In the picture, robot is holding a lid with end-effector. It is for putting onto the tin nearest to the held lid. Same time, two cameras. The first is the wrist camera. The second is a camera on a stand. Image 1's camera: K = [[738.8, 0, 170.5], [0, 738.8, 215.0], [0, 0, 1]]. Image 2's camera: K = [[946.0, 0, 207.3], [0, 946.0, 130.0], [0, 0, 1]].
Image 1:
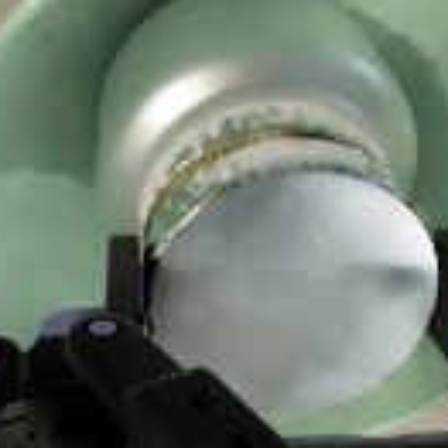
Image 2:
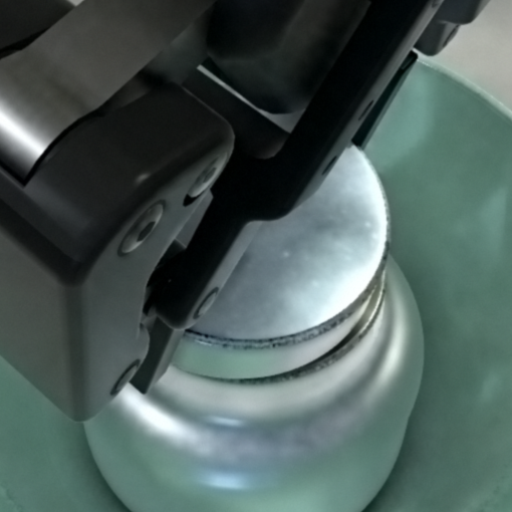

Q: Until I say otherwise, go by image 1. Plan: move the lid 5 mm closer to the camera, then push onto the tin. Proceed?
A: Not yet. Tilt the lid's back end 2 degrees left and 8 degrees farther from the camera, pivoting on its leading end. Then make that move, and push it straight on.
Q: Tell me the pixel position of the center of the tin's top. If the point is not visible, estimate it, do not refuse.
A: [273, 238]
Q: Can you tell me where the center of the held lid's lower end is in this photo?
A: [282, 269]
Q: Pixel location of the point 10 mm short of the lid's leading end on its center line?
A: [291, 293]
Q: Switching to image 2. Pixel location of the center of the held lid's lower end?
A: [227, 236]
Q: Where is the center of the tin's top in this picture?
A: [248, 258]
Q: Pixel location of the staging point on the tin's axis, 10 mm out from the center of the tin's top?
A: [249, 229]
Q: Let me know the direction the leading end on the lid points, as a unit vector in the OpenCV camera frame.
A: [-0.12, 0.62, 0.77]
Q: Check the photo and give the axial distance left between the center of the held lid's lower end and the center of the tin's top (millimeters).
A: 6
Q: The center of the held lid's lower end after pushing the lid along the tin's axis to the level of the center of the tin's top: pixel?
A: [226, 252]
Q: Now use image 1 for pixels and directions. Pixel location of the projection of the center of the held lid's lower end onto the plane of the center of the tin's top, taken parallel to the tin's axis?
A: [278, 254]
